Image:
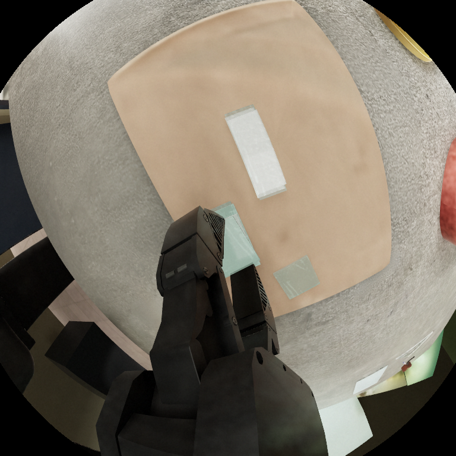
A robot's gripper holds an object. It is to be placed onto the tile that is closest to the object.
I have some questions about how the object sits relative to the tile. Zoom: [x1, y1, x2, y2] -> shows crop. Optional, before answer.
[170, 190, 290, 310]
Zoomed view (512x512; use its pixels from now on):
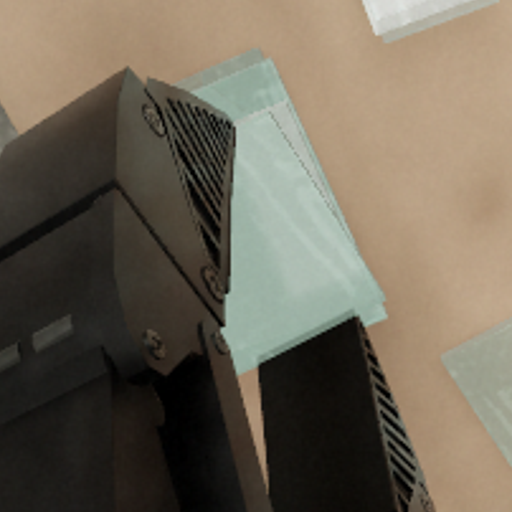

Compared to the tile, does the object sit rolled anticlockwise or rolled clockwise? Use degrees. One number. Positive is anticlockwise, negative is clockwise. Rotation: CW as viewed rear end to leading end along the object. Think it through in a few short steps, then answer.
Across its leading end, its midline runs from x=165, y=296 to x=330, y=207
Matched to the tile, that would run from x=159, y=288 to x=335, y=216
So it's rolled about 7° anticlockwise
Answer: 7

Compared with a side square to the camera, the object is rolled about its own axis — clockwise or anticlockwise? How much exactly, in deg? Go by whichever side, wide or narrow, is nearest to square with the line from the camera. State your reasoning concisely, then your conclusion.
Across its leading end, its midline runs from x=165, y=296 to x=330, y=207
Square to the camera, that would run from x=149, y=256 to x=342, y=249
So it's rolled about 30° anticlockwise
Answer: anticlockwise, 30 degrees

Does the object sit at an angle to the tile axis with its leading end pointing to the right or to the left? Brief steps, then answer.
Leading end at x=245, y=253
10 mm back along its center line: x=246, y=276
If it were straight, that would be at x=243, y=276
The difference has a component of 2.8 px to the right
At about 4.65 px/mm, that's 2.8 / 4.65 = 0.6 mm
Its rear end leans asin(0.6 / 10) = 3° that way, so its leading end points to the left
Answer: left
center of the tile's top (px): x=244, y=243
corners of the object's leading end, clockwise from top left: x=98, y=209, x=269, y=109, x=384, y=293, x=226, y=373
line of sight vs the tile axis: 28 degrees
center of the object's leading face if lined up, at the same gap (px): x=243, y=252
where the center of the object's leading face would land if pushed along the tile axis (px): x=246, y=244
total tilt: 3 degrees
